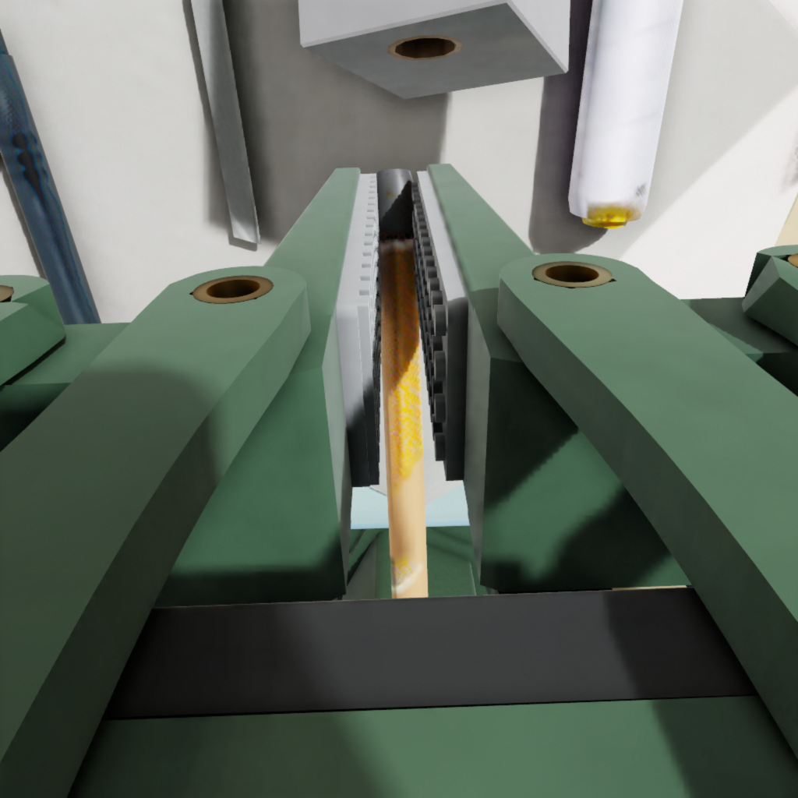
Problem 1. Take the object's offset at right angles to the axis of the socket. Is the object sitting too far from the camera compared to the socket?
Yes
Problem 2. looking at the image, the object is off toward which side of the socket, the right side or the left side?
the left side
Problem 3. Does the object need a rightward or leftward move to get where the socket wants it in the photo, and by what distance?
Rightward, 6.5 mm
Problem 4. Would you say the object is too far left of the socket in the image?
Yes
